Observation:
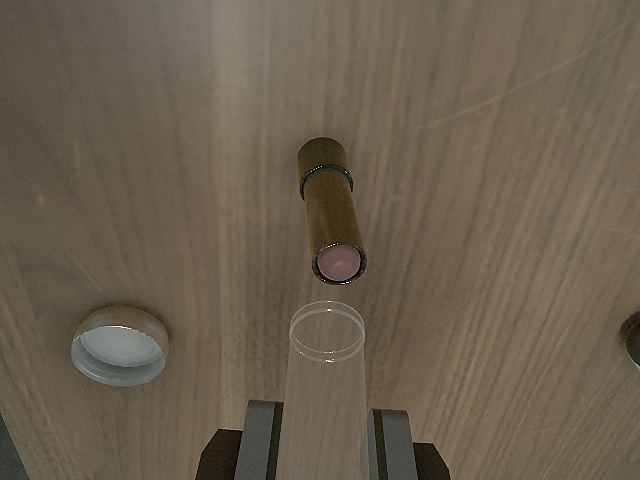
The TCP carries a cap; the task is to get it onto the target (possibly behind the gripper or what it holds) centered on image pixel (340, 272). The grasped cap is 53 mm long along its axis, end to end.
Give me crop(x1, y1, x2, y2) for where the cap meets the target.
crop(240, 230, 450, 440)
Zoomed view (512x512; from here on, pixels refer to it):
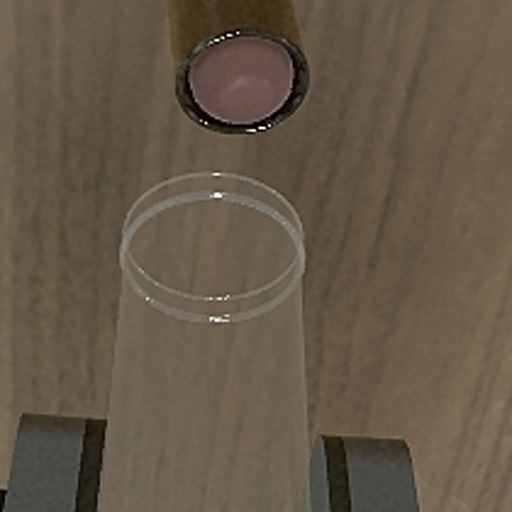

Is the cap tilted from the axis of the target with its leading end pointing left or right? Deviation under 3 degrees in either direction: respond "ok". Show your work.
Leading end at (213, 237)
20 mm back along its center line: (208, 404)
If it were straight, that would be at (233, 405)
The difference has a component of 25.0 px left
At about 11.43 px/mm, that's 25.0 / 11.43 = 2.2 mm
Its tail end leans asin(2.2 / 20) = 6° that way, so its leading end points right
=> right

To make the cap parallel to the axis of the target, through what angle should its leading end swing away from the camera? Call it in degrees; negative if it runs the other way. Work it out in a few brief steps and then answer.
If it were straight, the cap would be seen about 47° from end-on
It's seen about 46° from end-on
Its tail end leans 47 - 46 = 1° toward the camera, so its leading end points away from the camera
=> -1

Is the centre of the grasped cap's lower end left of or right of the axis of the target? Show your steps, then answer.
Leading end at (213, 237), target at (246, 103)
Gap along the axis ≈ 15.4 mm
Pushed straight on, it lands at (200, 134)
Its miss has a component of 49.8 px left
Scale that way ≈ 9.2 px/mm
Offset = 49.8 / 9.2 = 5.4 mm
=> left

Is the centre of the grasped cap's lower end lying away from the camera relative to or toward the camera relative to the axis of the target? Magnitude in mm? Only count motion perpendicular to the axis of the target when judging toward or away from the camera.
away, 3.5 mm

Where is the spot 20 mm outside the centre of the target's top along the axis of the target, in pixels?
(269, 240)

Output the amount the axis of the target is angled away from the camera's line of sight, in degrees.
41 degrees

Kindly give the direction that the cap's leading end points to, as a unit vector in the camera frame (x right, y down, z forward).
[0.03, -0.59, 0.80]
